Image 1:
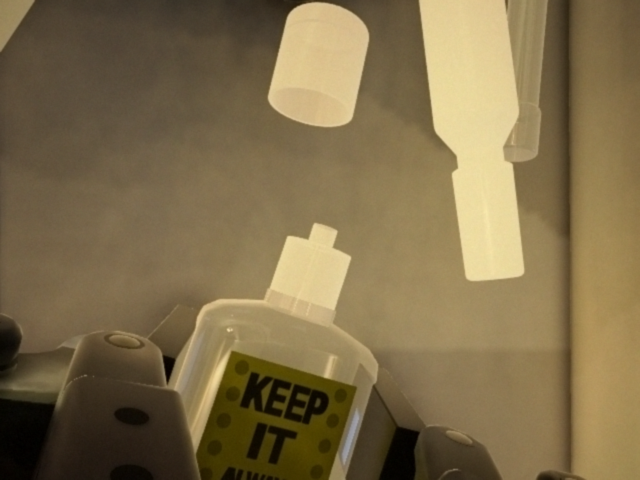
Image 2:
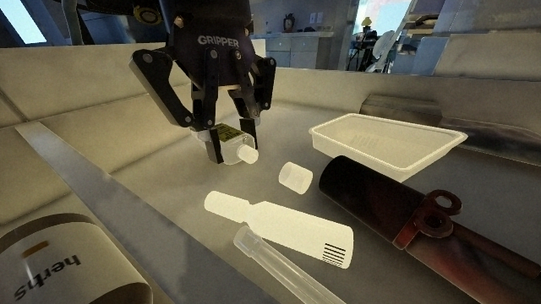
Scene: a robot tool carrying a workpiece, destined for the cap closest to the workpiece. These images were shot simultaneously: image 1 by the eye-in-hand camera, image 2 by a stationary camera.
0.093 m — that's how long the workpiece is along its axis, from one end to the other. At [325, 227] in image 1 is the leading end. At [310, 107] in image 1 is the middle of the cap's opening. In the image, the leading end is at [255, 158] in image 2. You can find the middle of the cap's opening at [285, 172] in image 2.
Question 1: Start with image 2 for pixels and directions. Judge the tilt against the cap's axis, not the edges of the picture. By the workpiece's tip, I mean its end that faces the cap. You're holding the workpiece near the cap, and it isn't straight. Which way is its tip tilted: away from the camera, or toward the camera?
toward
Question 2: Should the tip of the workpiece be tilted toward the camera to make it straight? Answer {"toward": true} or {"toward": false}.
{"toward": false}
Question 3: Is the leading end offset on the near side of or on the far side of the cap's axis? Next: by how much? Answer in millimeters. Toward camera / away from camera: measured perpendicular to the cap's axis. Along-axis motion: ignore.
Near side, 11.7 mm
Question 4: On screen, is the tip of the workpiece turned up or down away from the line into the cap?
down
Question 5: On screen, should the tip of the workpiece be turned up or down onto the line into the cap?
up
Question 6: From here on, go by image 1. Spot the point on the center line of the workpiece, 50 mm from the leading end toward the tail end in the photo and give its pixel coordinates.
[256, 435]
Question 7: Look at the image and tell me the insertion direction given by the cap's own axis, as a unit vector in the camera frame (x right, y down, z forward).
[0.21, -0.97, 0.16]
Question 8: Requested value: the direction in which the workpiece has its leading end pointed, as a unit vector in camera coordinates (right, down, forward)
[0.31, -0.94, 0.12]
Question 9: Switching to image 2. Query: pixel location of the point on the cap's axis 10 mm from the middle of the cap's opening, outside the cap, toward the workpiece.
[277, 168]
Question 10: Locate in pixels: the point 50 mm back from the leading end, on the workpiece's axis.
[228, 143]
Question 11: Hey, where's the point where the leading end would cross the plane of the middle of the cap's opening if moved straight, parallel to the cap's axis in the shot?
[280, 171]
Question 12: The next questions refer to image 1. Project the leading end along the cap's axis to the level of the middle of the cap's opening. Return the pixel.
[351, 107]
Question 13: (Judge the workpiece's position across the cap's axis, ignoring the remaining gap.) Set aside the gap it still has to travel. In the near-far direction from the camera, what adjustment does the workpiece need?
Move it farther from the camera.
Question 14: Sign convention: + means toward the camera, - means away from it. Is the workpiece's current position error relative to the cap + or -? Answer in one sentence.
The error is +.
